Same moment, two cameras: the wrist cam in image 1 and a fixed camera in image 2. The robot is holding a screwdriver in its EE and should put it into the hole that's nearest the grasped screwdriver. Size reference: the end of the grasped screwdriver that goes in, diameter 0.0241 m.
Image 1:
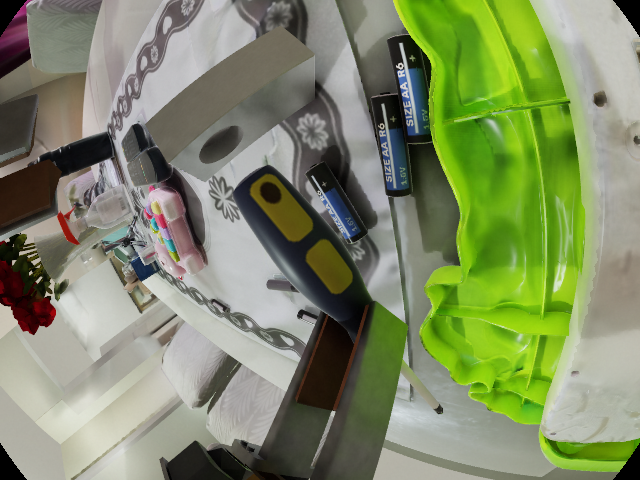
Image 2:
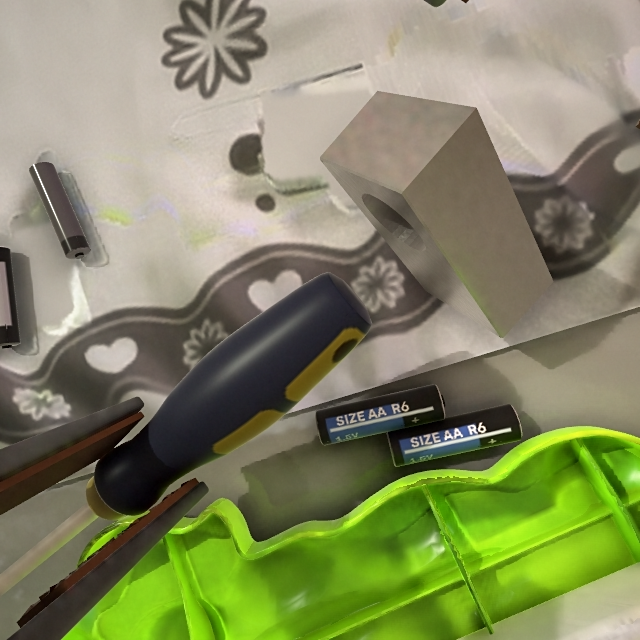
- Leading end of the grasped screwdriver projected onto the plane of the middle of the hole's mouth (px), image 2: (409, 232)
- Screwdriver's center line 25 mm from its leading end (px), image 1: (284, 222)
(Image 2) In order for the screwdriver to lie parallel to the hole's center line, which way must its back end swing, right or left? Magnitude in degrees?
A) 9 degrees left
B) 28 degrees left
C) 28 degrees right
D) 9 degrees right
D
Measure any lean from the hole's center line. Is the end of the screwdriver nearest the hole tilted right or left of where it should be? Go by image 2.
right
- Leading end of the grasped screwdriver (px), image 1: (248, 176)
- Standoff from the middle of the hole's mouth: 23.9 mm
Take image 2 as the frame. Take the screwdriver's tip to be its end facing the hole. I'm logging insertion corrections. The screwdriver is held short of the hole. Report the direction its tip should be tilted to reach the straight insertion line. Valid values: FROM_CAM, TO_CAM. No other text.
FROM_CAM
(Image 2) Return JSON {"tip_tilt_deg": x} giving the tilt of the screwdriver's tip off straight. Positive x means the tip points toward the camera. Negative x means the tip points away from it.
{"tip_tilt_deg": 9}
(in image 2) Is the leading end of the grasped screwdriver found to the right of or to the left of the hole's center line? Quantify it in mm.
Right, 5.5 mm
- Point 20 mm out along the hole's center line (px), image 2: (348, 273)
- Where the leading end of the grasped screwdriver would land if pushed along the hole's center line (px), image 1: (219, 138)
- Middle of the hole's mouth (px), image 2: (393, 222)
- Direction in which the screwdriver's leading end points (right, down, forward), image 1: [-0.60, -0.77, -0.24]
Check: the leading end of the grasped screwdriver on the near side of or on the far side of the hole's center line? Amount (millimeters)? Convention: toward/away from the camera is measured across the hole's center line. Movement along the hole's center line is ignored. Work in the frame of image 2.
Near side, 4.1 mm
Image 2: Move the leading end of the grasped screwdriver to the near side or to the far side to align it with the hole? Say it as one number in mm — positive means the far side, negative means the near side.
4.1
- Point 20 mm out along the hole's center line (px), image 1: (245, 175)
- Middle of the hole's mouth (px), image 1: (221, 145)
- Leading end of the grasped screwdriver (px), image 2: (354, 295)
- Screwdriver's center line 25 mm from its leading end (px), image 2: (290, 347)
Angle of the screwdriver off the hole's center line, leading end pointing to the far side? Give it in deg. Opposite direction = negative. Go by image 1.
-13
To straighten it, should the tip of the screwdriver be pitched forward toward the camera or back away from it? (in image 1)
The tip should be pitched back away from the camera.
